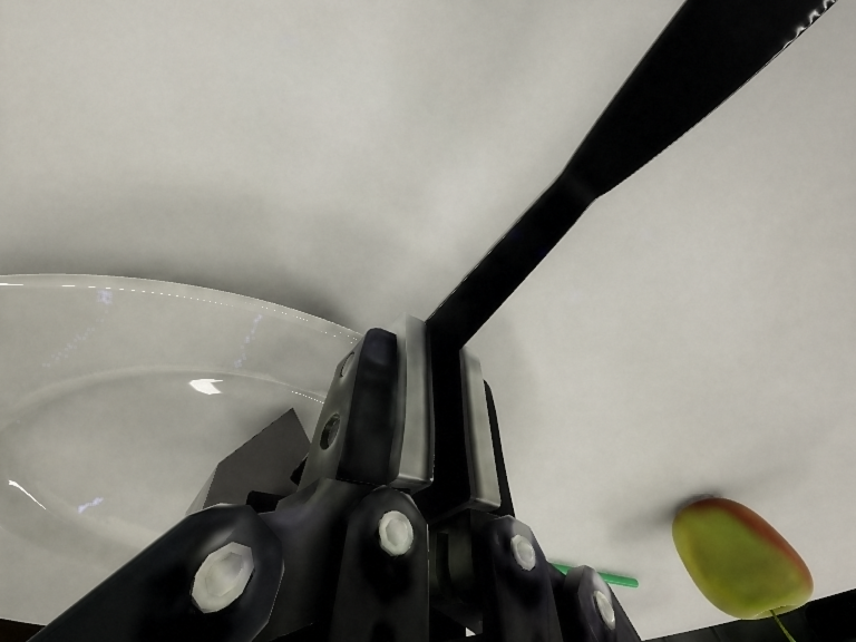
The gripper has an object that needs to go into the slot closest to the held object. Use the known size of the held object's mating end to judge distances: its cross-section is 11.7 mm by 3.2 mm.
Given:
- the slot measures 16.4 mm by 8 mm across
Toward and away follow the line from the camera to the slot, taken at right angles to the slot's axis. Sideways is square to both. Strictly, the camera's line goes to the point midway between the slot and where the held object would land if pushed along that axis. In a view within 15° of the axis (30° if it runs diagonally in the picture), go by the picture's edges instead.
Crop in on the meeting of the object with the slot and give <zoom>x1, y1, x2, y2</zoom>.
<zoom>190, 400, 380, 590</zoom>
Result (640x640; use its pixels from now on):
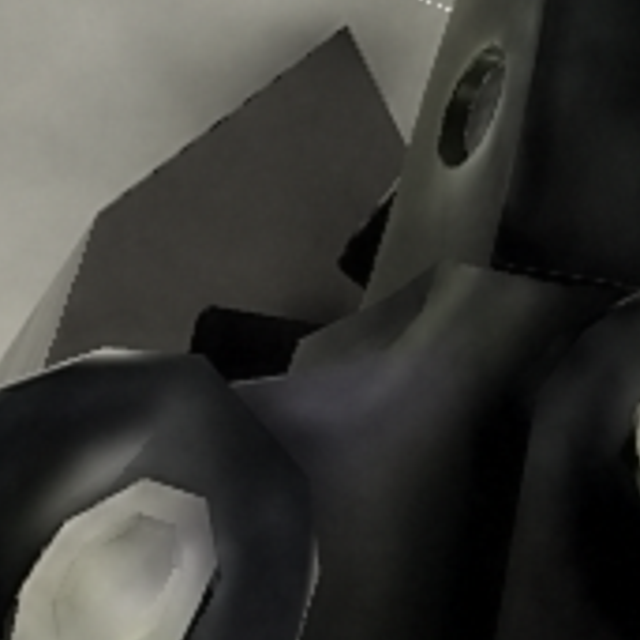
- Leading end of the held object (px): [387, 284]
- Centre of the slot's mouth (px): [282, 362]
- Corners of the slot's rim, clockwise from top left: [200, 303], [374, 332], [362, 421], [176, 397]
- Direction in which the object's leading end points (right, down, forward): [-0.59, 0.69, 0.43]
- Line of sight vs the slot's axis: 30.4 degrees
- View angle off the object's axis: 33.8 degrees
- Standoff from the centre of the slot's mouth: 4 mm
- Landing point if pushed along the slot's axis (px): [368, 306]
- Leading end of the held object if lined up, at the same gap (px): [301, 340]
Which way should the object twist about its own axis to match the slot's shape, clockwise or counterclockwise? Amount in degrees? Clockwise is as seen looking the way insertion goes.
Counterclockwise, 21.7 degrees
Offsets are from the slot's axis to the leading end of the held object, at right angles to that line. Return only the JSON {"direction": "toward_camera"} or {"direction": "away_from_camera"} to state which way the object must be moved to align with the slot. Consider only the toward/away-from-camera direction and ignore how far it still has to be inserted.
{"direction": "toward_camera"}
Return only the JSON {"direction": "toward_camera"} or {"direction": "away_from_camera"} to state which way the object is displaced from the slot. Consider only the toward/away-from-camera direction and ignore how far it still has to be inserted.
{"direction": "away_from_camera"}
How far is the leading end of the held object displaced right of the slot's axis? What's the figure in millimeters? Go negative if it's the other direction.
2
